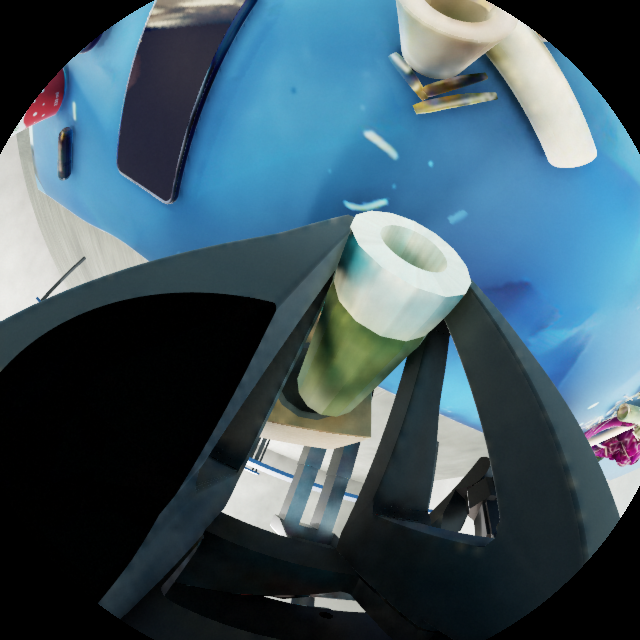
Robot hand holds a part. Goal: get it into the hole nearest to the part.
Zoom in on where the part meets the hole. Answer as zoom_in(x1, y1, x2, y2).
zoom_in(270, 140, 590, 460)
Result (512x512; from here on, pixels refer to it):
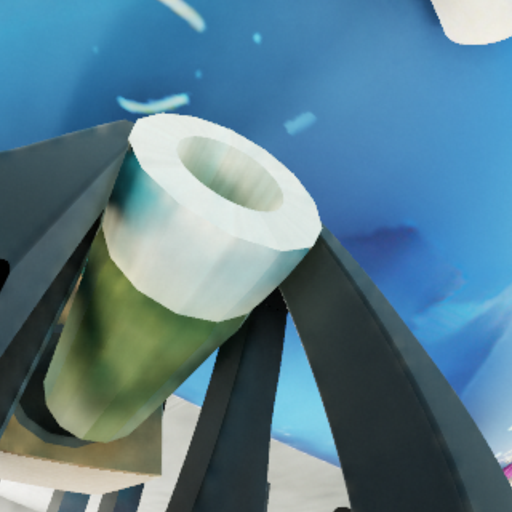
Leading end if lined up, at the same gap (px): (70, 379)
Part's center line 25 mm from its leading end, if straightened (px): (147, 346)
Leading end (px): (96, 391)
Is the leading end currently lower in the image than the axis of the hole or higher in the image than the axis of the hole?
Lower
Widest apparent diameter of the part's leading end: 106 px
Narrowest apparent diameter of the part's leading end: 92 px
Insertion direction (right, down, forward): [-0.35, 0.55, 0.76]
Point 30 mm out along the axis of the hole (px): (121, 323)
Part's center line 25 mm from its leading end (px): (131, 338)
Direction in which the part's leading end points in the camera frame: [-0.23, 0.61, 0.76]
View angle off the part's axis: 29 degrees
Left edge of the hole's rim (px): (11, 373)
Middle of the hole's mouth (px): (67, 382)
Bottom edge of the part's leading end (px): (98, 442)
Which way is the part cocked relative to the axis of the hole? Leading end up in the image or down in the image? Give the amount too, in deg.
3 degrees down
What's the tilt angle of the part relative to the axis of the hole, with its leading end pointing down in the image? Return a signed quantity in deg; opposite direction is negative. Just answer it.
+3
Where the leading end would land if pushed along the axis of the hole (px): (93, 394)
